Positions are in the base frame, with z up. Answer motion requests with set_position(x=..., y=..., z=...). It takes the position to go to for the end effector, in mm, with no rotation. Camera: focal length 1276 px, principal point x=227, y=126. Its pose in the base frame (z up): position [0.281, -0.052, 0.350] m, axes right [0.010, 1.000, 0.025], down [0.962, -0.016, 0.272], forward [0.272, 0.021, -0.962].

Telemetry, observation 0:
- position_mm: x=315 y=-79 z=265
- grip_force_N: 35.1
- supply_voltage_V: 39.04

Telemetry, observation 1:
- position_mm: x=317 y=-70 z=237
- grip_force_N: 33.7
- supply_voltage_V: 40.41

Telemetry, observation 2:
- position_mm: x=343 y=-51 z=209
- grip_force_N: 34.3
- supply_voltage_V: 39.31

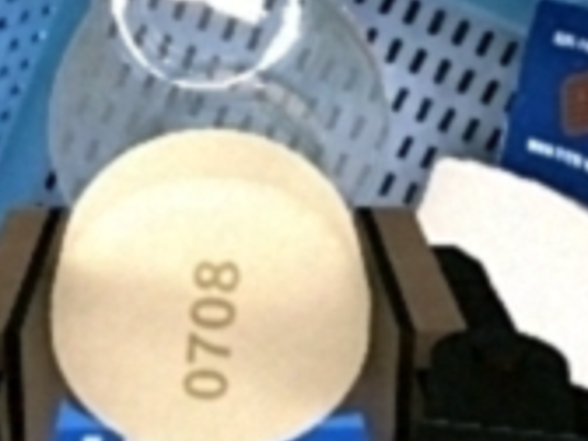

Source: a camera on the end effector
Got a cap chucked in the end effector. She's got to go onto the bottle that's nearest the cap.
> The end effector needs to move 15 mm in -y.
set_position(x=343, y=-66, z=209)
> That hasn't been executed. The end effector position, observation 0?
x=315 y=-79 z=265
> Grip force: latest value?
34.3 N
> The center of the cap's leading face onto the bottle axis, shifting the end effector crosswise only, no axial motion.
set_position(x=346, y=-49, z=209)
